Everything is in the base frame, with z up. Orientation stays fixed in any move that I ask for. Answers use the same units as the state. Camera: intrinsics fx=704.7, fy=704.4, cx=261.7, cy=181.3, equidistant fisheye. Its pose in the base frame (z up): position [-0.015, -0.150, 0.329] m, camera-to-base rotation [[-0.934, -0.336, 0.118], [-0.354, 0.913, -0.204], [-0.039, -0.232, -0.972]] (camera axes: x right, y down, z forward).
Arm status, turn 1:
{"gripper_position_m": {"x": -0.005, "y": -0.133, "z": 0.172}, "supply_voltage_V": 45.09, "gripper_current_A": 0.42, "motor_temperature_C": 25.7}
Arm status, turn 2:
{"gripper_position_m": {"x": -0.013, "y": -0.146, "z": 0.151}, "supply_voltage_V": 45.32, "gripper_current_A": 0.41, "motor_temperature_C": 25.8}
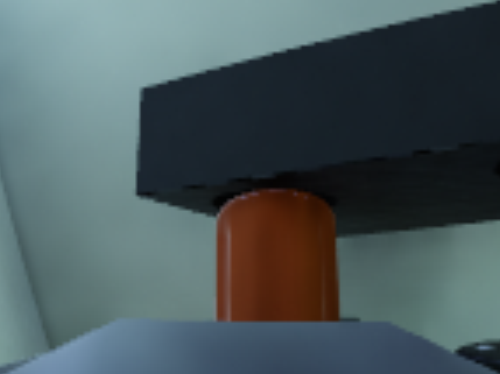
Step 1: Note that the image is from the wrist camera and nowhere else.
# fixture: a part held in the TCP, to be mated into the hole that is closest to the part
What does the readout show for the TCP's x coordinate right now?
-0.013 m
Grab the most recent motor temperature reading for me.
25.8 C
